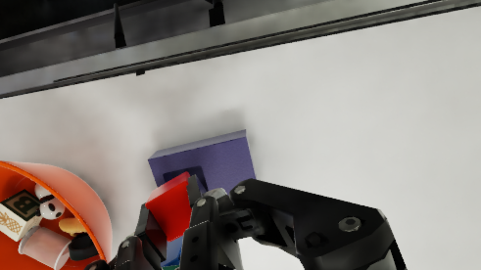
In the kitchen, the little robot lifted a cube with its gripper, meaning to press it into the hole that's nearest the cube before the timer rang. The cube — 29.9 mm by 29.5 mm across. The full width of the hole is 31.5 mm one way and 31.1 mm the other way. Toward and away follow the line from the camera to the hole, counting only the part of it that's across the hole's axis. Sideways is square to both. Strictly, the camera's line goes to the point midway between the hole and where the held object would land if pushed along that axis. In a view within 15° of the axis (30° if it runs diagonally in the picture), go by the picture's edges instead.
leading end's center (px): (179, 198)
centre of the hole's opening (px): (186, 187)
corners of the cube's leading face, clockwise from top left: (151, 190), (187, 170), (208, 205), (172, 224)
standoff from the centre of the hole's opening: 16.9 mm
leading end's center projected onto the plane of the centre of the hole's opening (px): (184, 188)

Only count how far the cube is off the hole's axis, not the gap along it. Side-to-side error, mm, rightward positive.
-1.5 mm

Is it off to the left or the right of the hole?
left

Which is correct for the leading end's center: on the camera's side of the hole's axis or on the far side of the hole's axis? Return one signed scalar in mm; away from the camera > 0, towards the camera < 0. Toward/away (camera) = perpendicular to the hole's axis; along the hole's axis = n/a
1.0

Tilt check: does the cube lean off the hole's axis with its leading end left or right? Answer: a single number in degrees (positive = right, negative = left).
-5

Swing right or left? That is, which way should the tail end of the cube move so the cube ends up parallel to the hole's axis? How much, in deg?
left, 5°

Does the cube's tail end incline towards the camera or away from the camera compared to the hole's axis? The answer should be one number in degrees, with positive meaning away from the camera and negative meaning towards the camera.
-13

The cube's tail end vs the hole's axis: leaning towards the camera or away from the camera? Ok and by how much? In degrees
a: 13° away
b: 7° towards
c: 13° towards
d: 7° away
c

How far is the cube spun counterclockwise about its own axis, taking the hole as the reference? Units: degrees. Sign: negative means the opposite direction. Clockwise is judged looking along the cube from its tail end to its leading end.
15

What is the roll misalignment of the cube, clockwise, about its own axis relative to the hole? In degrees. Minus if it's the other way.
-15
